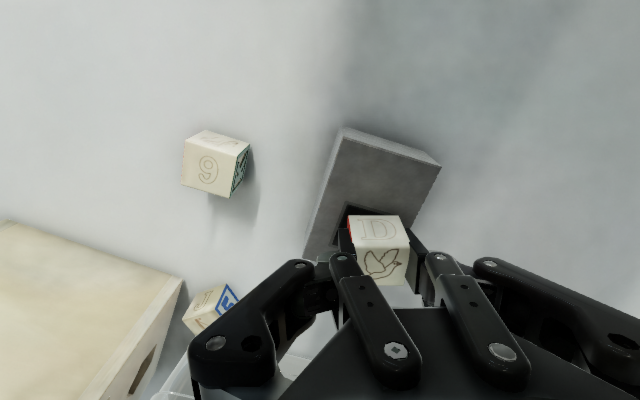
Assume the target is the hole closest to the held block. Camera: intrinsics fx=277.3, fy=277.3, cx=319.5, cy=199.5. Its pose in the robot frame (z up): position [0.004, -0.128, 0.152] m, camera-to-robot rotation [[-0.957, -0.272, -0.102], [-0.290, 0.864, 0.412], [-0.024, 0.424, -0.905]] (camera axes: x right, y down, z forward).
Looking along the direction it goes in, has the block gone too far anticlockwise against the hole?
Yes
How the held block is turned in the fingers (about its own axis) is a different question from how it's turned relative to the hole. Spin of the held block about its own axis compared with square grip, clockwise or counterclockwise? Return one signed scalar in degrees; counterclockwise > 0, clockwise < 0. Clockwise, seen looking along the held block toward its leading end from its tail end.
-1
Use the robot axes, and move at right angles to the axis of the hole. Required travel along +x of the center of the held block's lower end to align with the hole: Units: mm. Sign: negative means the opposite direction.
4.9
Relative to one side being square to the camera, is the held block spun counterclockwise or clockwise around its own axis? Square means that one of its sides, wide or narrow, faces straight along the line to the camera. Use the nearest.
clockwise
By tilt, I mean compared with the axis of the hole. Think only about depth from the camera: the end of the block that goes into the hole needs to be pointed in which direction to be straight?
Away from the camera
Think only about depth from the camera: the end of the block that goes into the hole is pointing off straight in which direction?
Toward the camera
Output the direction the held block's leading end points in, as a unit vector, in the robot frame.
[0.04, -0.07, -1.00]
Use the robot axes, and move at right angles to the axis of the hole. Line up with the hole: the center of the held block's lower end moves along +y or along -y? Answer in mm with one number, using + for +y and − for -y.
0.7
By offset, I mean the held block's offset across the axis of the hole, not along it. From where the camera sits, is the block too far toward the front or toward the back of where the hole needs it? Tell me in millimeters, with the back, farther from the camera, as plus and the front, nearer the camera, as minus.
+2.0 mm
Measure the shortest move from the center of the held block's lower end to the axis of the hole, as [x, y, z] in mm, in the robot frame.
[4.9, 0.7, 0.0]
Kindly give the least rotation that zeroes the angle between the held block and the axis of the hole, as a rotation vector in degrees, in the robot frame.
[4, 2, 0]
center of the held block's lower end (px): (370, 234)
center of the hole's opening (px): (362, 231)
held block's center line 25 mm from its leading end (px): (377, 261)
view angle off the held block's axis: 38°
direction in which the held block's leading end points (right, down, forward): [0.00, -0.50, 0.87]
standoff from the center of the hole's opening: 1.7 mm
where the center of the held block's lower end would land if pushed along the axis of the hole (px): (370, 232)
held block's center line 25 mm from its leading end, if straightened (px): (377, 258)
